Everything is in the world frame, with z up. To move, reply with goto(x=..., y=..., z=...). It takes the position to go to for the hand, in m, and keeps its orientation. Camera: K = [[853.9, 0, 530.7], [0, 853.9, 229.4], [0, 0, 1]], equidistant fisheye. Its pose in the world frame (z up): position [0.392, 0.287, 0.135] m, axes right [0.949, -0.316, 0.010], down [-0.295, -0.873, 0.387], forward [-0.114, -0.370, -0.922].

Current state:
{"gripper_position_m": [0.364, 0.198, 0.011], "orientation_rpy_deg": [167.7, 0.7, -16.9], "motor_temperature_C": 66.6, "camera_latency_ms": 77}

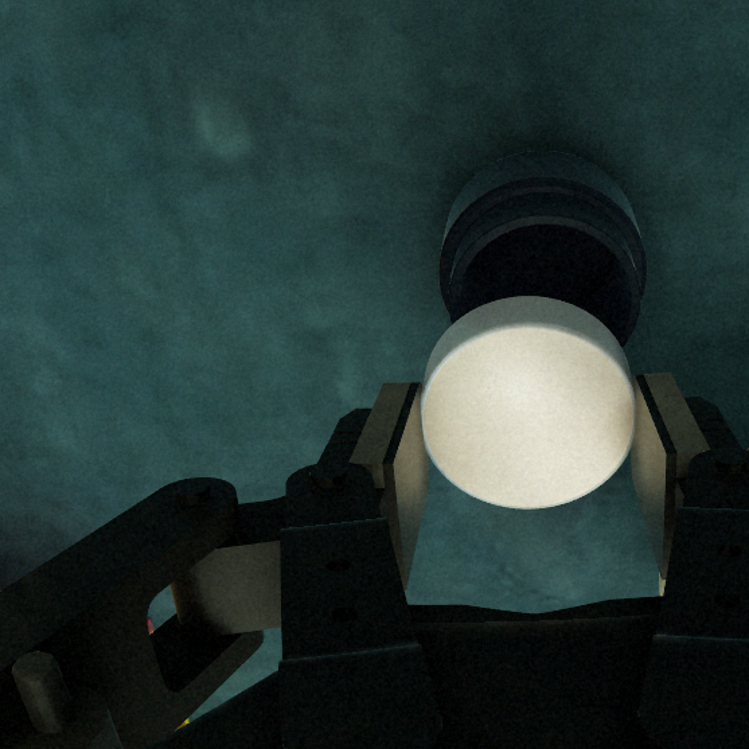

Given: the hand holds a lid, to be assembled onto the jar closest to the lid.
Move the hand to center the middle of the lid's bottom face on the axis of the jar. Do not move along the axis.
goto(x=0.373, y=0.214, z=0.011)

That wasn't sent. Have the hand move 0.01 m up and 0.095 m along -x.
goto(x=0.269, y=0.198, z=0.021)
